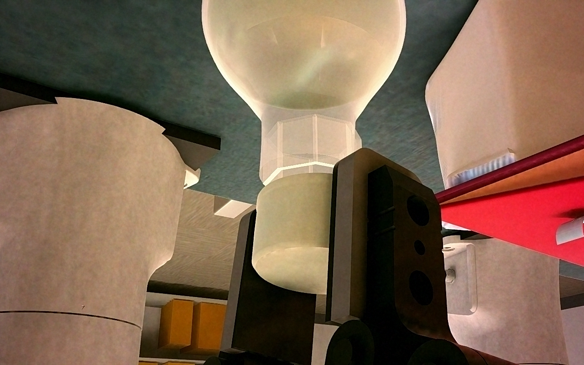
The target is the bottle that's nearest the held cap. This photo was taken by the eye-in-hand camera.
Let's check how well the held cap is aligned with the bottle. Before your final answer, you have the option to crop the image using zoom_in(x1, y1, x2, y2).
zoom_in(180, 80, 440, 340)
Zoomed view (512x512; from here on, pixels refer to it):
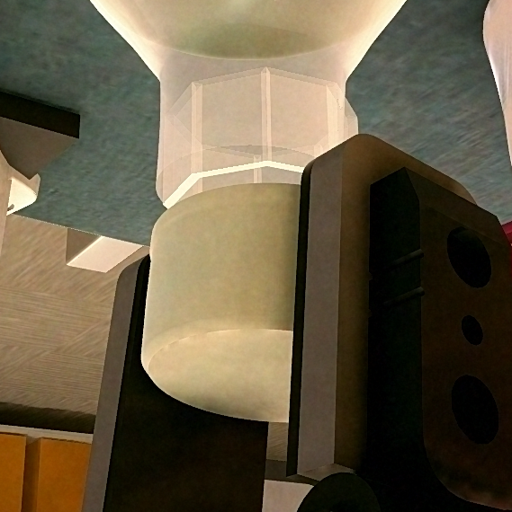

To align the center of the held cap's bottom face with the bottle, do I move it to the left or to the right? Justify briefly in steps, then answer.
Leading end at [279, 250], bottle at [262, 204]
Gap along the axis ≈ 9.2 mm
Pushed straight on, it lands at [277, 182]
Its miss has a component of 15.5 px to the right
Scale that way ≈ 7.75 px/mm
Offset = 15.5 / 7.75 = 2.0 mm
Answer: Left

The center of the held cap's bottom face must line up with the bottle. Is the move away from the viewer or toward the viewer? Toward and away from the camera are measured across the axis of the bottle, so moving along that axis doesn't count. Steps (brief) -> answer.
Leading end at [279, 250], bottle at [262, 204]
Gap along the axis ≈ 9.2 mm
Pushed straight on, it lands at [277, 182]
Its miss has a component of 21.8 px toward the viewer
Scale that way ≈ 3.2 px/mm
Offset = 21.8 / 3.2 = 6.8 mm
Answer: Away

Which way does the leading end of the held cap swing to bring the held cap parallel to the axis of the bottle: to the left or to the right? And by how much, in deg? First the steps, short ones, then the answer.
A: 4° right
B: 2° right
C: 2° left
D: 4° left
Leading end at [279, 250]
10 mm back along its center line: [275, 324]
If it were straight, that would be at [281, 328]
The difference has a component of 6.1 px to the left
At about 8.43 px/mm, that's 6.1 / 8.43 = 0.7 mm
Its back end leans asin(0.7 / 10) = 4° that way, so its leading end points to the right
Answer: D

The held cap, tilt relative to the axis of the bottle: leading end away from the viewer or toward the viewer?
Away

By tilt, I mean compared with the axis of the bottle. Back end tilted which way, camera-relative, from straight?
Toward the camera.

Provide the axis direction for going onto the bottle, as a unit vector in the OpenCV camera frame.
[0.00, -0.91, 0.41]

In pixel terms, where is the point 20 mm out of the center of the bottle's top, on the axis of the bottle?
[265, 351]

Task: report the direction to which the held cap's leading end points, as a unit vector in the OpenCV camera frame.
[0.08, -0.86, 0.50]

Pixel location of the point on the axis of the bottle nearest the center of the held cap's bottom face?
[263, 269]
